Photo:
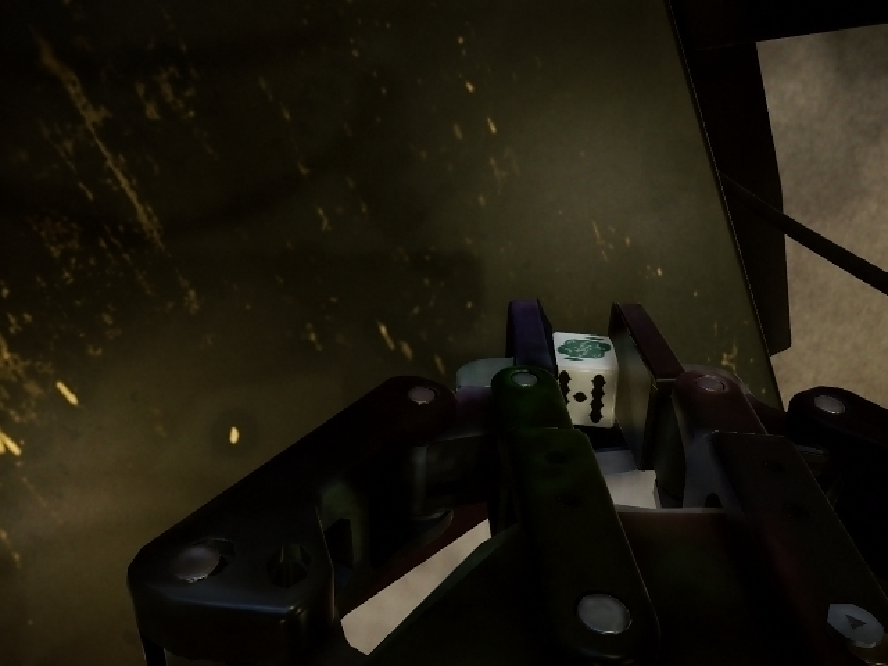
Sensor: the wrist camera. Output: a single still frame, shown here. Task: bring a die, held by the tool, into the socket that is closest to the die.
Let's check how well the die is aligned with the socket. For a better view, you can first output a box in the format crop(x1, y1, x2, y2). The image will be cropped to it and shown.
crop(480, 340, 650, 510)
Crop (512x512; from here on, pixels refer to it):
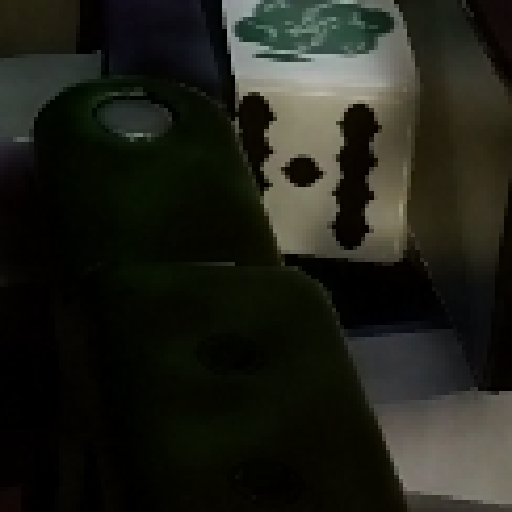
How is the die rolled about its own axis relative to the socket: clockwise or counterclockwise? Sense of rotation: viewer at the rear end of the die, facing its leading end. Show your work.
Across its leading end, its midline runs from [199, 192] to [405, 215]
Matched to the socket, that would run from [205, 217] to [395, 190]
So it's rolled about 26° clockwise
Final answer: clockwise
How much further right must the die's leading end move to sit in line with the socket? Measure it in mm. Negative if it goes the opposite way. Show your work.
Leading end at [301, 204], socket at [293, 280]
Gap along the axis ≈ 4.6 mm
Pushed straight in, it lands at [297, 257]
Its miss has a component of 2.5 px right
Scale that way ≈ 13.06 px/mm
Offset = 2.5 / 13.06 = 0.2 mm
Final answer: -0.2
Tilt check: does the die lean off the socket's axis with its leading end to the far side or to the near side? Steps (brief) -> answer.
If it were straight, the die would be seen about 68° from end-on
It's seen about 57° from end-on
Its rear end leans 68 - 57 = 11° to the near side, so its leading end points to the far side
Final answer: far side
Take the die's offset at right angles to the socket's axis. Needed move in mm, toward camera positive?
4.6 mm
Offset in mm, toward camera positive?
-4.6 mm
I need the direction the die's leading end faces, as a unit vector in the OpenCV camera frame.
[0.01, 0.89, 0.46]
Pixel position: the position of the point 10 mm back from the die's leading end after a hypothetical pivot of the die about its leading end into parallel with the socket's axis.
[309, 84]
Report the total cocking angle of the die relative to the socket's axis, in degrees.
10
